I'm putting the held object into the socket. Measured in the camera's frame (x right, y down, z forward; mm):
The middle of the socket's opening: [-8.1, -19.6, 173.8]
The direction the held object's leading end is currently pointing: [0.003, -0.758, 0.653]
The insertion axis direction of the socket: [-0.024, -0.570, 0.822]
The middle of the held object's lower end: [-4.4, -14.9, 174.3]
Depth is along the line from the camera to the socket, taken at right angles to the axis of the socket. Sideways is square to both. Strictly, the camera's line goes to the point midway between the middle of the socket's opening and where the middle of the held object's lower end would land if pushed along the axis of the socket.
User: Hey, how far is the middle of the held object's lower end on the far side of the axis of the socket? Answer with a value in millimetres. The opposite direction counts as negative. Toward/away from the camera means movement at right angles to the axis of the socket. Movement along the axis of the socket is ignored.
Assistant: 4.1
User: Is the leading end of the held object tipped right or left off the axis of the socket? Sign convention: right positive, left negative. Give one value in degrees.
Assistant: 1
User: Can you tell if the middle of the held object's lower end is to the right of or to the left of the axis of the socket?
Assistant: right
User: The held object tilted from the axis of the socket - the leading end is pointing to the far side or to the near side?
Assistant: near side
